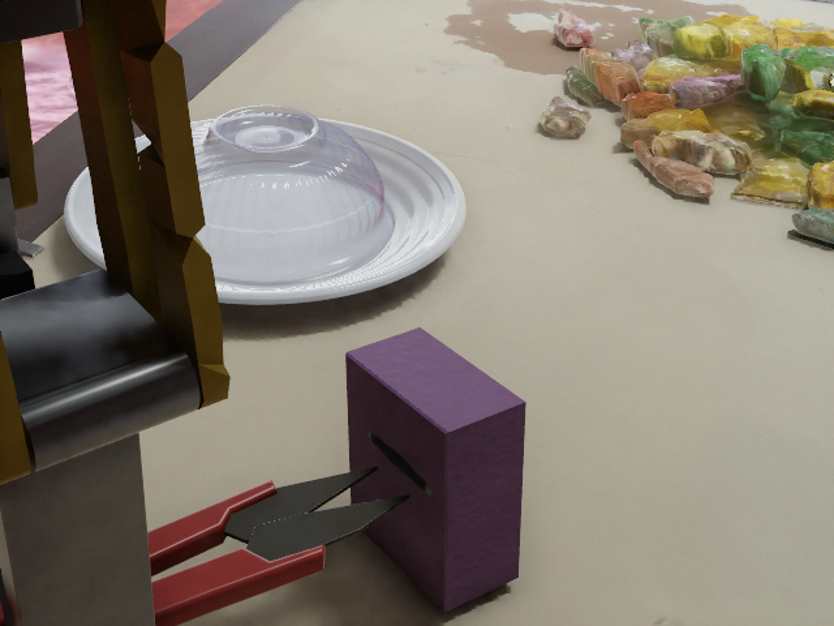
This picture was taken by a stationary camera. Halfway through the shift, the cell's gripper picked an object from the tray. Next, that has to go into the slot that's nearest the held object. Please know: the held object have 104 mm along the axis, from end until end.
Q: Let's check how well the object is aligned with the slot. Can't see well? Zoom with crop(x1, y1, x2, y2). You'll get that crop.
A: crop(90, 216, 500, 626)
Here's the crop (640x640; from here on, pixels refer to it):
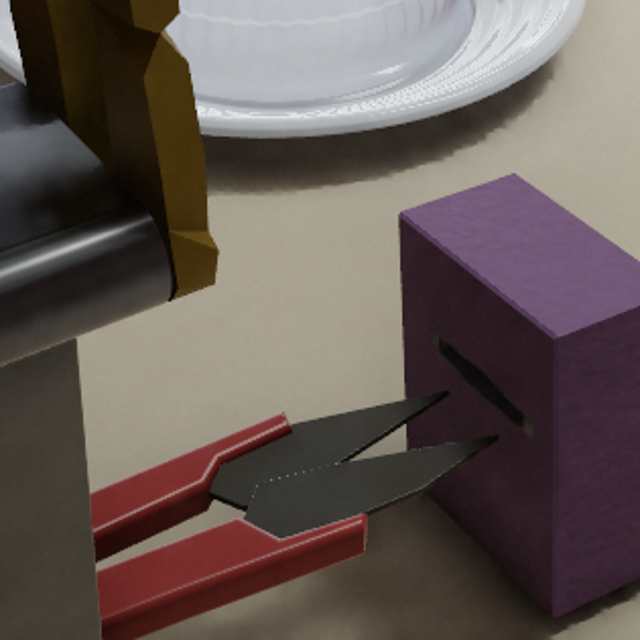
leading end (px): (474,414)
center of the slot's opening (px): (479,381)
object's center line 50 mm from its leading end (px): (129,550)
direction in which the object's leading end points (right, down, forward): [0.83, -0.27, 0.48]
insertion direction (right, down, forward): [0.83, -0.27, 0.49]
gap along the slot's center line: 3.7 mm
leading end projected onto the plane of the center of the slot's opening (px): (496,405)
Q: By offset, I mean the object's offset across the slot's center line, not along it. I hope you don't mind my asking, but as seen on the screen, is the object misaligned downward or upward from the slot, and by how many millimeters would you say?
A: Downward, 3.9 mm
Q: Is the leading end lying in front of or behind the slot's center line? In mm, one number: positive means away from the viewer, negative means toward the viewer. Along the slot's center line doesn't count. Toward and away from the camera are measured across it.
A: -2.2
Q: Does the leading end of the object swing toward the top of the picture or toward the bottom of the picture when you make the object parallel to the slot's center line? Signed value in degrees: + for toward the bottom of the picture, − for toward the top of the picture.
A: 0
